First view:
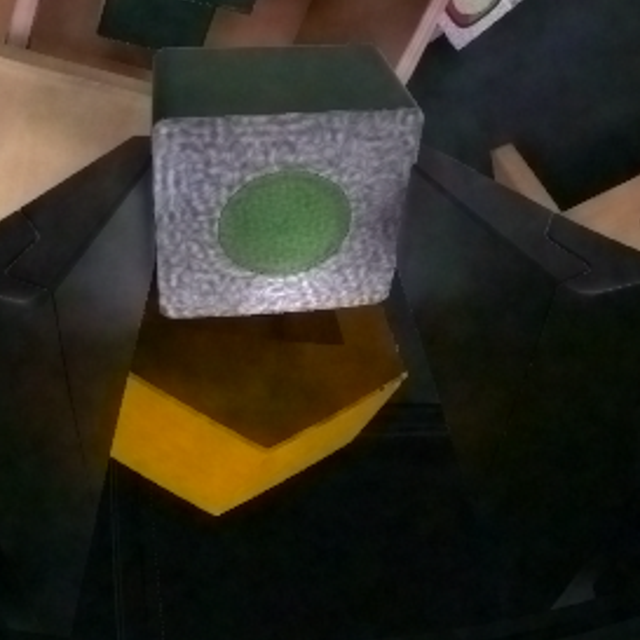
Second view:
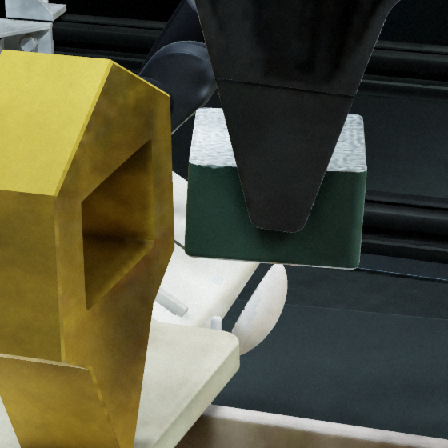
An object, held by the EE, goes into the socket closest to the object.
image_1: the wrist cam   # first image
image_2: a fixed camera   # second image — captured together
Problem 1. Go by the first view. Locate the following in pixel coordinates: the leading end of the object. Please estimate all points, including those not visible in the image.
(267,269)
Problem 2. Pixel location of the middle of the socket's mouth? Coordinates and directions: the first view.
(238,285)
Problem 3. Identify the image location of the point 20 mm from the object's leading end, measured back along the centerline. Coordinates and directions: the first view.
(272,174)
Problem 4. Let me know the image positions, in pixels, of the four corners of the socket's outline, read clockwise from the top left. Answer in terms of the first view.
(137,221), (318,254), (345,347), (139,320)
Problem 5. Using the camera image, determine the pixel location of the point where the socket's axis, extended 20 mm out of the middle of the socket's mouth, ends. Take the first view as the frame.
(276,212)
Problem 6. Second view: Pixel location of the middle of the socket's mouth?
(119,223)
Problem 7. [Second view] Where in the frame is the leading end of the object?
(189,181)
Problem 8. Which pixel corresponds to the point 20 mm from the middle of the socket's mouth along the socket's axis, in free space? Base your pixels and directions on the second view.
(204,233)
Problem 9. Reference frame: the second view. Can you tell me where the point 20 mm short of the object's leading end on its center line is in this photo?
(281,186)
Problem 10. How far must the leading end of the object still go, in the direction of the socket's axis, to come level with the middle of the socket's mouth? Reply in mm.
15.9 mm
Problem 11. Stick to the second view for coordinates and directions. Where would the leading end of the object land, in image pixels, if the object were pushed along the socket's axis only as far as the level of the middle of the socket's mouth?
(121,174)
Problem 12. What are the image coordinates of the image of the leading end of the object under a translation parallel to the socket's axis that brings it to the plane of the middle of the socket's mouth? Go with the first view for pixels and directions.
(235,326)
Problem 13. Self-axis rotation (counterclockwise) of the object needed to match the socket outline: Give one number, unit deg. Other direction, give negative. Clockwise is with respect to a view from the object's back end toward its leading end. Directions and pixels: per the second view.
+1.5
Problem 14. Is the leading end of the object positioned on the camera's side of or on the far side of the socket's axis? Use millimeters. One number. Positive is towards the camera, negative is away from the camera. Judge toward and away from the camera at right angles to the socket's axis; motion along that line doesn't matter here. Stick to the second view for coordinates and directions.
+2.4
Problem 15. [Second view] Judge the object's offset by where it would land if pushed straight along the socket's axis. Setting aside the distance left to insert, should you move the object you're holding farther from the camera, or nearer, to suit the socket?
Farther
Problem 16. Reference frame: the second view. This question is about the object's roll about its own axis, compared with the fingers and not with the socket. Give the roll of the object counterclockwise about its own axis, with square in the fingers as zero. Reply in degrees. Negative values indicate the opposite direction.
+5.5
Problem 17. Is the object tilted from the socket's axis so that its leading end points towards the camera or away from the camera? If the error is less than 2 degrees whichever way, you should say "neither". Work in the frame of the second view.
Towards
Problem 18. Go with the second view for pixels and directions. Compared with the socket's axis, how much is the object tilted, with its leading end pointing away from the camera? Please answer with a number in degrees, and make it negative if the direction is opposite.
-18.8
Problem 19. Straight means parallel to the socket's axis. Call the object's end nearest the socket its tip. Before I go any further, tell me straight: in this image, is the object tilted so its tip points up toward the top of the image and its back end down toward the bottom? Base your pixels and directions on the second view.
No
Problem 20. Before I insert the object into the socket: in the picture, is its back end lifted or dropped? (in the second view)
Lifted
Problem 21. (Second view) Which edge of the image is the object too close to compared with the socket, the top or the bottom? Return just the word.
top
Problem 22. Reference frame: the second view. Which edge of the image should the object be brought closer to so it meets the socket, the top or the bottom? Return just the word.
bottom
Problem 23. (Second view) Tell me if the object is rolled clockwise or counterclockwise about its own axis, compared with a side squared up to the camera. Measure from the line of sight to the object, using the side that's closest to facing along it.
Counterclockwise
